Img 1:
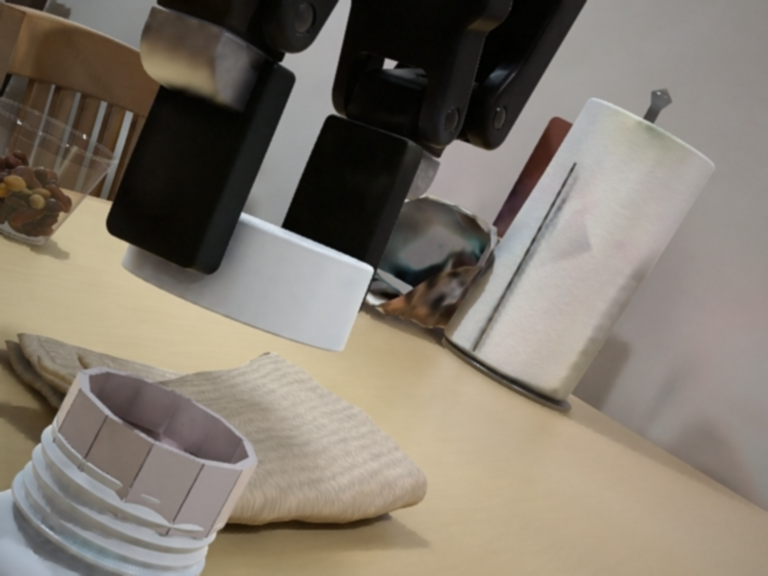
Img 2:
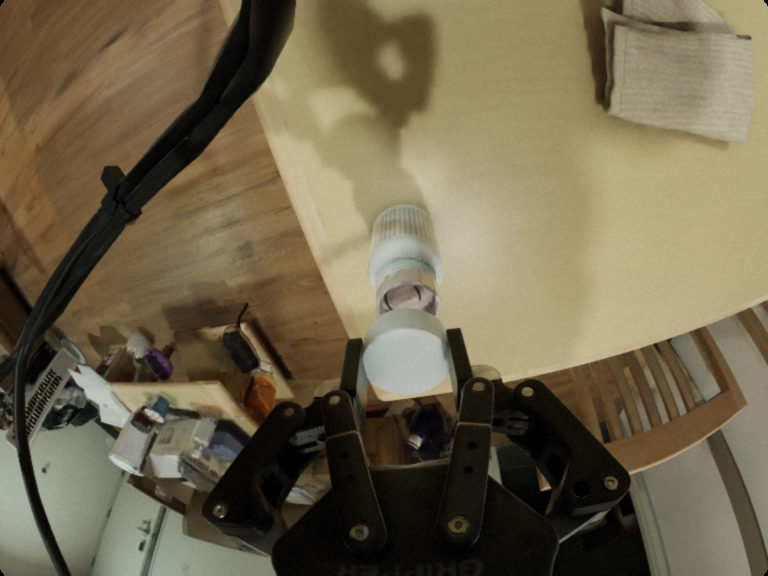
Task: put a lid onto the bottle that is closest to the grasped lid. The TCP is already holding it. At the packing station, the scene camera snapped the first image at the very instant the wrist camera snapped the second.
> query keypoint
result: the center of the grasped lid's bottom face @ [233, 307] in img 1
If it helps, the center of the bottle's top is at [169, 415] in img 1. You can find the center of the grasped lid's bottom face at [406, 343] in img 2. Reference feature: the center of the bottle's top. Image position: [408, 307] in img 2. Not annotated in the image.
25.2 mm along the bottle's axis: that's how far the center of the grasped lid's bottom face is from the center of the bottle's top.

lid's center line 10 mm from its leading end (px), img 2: [406, 355]
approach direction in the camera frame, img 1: [-0.47, 0.87, 0.11]
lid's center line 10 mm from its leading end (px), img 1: [252, 258]
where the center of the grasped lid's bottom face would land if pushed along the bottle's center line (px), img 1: [172, 423]

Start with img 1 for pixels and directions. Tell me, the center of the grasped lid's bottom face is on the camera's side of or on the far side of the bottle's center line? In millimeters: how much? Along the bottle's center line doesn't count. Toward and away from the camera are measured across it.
3.5 mm to the camera's side

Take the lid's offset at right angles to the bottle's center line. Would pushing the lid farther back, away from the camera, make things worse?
No
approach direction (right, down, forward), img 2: [0.03, -0.60, 0.80]
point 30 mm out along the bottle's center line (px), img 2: [410, 345]
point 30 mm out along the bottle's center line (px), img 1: [241, 279]

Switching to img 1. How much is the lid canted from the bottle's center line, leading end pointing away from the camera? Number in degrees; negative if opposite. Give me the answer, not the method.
-5

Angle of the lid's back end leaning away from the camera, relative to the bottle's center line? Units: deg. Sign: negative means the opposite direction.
5
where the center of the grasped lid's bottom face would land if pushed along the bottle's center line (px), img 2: [405, 311]

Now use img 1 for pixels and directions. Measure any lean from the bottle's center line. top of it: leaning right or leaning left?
left

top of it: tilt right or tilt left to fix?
right
